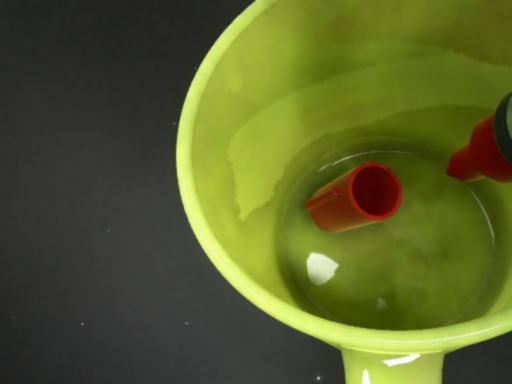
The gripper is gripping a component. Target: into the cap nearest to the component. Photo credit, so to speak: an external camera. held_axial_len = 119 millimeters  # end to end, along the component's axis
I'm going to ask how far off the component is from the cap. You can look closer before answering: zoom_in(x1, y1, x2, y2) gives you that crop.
zoom_in(252, 20, 512, 280)
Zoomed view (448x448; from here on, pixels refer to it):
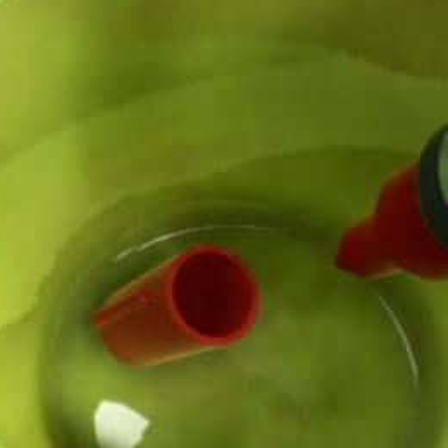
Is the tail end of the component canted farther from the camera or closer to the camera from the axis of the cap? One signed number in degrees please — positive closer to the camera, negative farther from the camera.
2.6
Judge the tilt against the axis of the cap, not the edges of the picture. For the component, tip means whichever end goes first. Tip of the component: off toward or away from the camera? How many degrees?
Away, 2.6°
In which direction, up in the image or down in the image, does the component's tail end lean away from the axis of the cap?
up
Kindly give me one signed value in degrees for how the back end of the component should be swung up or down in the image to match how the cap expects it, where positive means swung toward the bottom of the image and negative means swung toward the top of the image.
+1.9°
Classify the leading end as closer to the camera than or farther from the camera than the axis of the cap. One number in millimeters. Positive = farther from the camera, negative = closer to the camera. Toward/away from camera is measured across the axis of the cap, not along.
1.3
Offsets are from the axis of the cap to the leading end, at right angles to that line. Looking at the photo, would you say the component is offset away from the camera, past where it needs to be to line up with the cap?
Yes
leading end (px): (337, 263)
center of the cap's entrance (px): (213, 294)
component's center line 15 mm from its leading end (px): (411, 230)
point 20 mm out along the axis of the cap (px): (279, 265)
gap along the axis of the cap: 30.0 mm
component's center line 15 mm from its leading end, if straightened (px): (417, 233)
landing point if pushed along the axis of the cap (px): (225, 306)
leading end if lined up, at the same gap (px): (321, 248)
